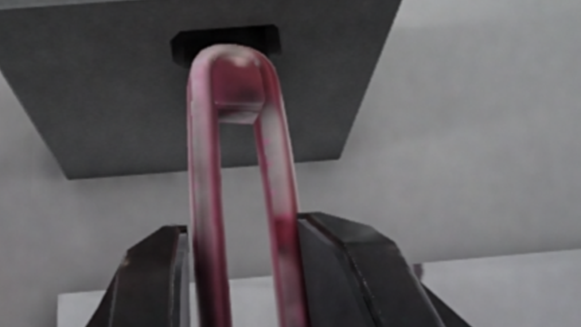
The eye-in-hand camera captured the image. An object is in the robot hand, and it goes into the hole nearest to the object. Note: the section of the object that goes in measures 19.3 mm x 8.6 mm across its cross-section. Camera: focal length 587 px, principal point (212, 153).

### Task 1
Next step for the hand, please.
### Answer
Turn the object 13° counterclockwise, as seen from its back end. Then guide it straight in.
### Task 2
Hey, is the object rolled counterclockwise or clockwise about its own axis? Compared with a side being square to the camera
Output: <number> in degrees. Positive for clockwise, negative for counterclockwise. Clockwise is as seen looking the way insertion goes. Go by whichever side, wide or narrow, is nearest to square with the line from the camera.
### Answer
+17
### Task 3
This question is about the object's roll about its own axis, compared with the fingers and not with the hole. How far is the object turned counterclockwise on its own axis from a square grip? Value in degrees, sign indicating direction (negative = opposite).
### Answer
-14
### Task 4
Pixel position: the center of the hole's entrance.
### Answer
(227, 47)
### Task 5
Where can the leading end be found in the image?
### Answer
(230, 51)
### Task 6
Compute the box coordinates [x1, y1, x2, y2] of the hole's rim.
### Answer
[169, 24, 284, 68]
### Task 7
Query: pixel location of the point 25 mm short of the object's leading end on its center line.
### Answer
(239, 154)
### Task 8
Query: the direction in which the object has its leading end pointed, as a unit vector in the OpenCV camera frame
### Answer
[-0.06, -0.89, 0.46]
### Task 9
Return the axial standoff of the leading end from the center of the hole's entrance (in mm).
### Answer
1.2
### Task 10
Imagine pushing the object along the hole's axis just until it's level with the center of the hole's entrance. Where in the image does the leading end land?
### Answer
(230, 46)
